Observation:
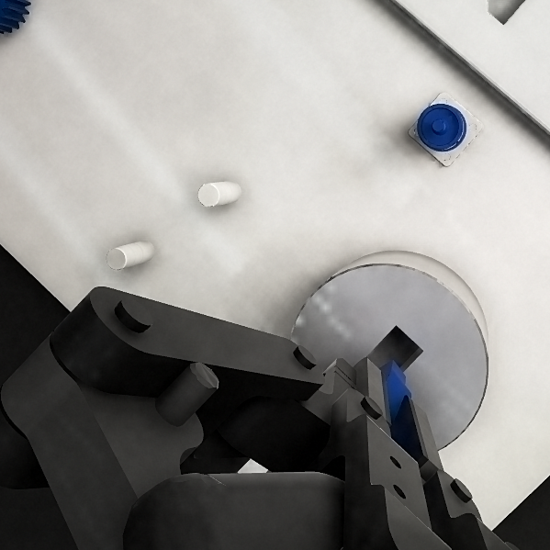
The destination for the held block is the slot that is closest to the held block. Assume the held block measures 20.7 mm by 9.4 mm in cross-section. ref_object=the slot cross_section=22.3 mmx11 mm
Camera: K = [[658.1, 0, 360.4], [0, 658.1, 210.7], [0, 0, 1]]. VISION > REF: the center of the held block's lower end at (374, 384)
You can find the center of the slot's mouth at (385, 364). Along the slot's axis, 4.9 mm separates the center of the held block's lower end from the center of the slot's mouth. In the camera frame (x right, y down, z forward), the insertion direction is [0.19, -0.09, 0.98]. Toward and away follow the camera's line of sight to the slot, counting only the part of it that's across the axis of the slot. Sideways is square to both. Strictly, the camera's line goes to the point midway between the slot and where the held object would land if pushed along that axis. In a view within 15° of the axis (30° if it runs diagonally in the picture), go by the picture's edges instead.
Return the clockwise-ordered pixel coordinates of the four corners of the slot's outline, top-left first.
(396, 325), (423, 351), (374, 402), (347, 377)
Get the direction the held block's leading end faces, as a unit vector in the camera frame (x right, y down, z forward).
[0.10, -0.20, 0.97]
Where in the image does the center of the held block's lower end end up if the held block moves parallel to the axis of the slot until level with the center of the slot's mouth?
(377, 378)
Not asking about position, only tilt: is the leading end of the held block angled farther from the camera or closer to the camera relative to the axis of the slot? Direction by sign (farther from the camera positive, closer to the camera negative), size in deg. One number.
-4
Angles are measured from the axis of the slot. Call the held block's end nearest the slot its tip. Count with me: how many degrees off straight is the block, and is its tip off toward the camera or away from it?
4 degrees, toward the camera.
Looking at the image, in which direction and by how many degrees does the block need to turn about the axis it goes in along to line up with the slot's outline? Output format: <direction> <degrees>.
counterclockwise 13
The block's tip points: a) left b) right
a
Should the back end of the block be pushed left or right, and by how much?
Left, 7°
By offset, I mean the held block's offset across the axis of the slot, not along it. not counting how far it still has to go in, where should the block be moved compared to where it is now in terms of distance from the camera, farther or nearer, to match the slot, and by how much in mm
nearer, 5.0 mm
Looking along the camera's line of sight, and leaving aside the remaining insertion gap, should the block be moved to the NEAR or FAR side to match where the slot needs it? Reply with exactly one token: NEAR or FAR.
NEAR
